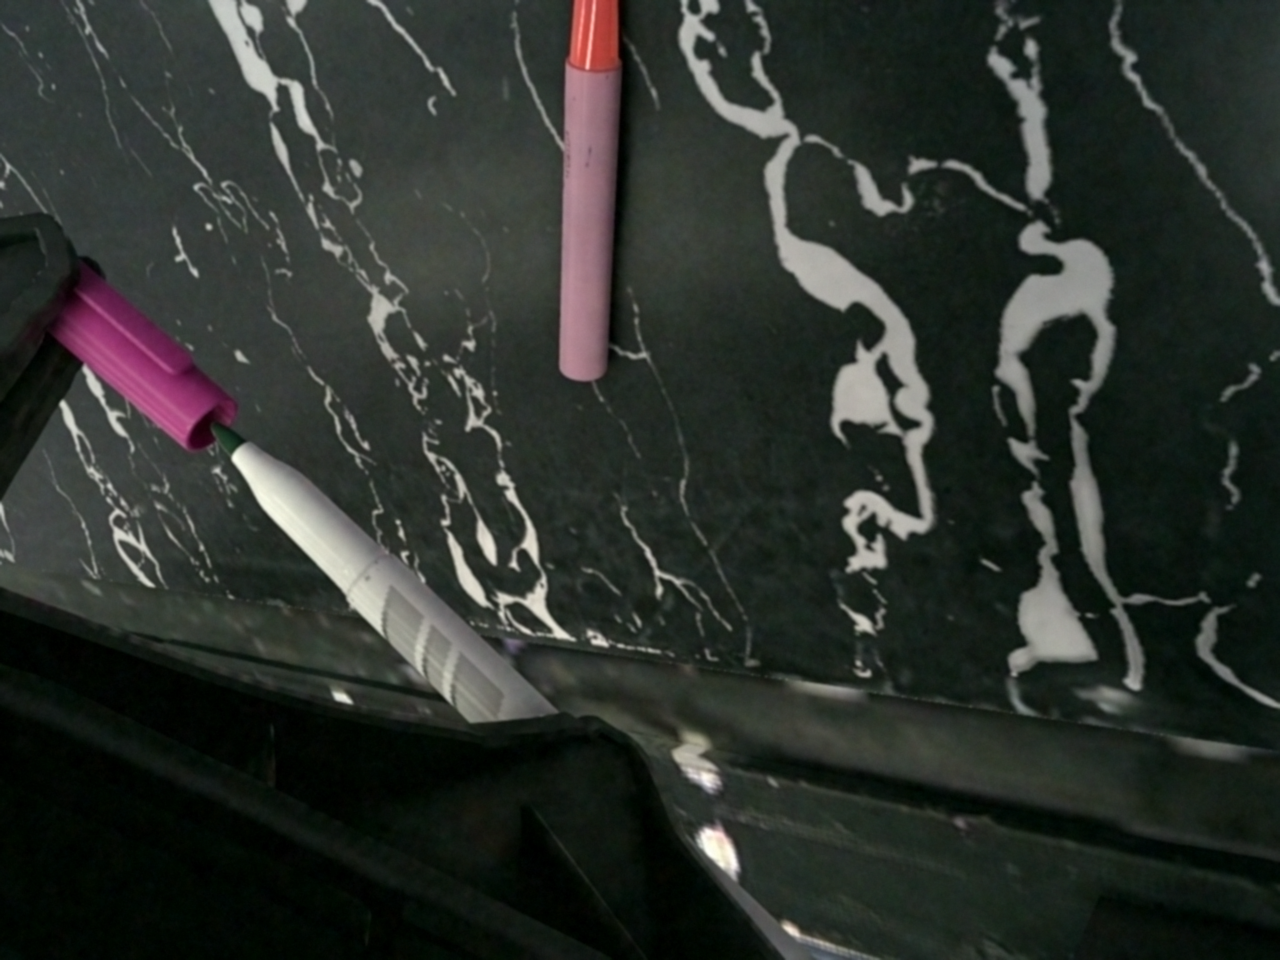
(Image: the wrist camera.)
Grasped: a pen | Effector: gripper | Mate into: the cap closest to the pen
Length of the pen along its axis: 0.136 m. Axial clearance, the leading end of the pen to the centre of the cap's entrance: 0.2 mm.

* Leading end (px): (212, 423)
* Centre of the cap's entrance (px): (212, 425)
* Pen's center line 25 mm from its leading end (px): (320, 528)
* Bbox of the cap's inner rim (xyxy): [189, 402, 234, 448]
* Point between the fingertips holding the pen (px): (529, 739)
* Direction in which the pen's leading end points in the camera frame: [-0.73, -0.66, 0.17]
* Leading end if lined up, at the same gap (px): (213, 426)
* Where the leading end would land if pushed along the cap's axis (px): (211, 422)
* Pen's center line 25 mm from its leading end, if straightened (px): (327, 521)
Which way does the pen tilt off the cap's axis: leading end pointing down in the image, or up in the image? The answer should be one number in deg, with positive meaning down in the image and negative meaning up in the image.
-3.3
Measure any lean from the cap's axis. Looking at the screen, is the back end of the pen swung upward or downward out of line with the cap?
downward
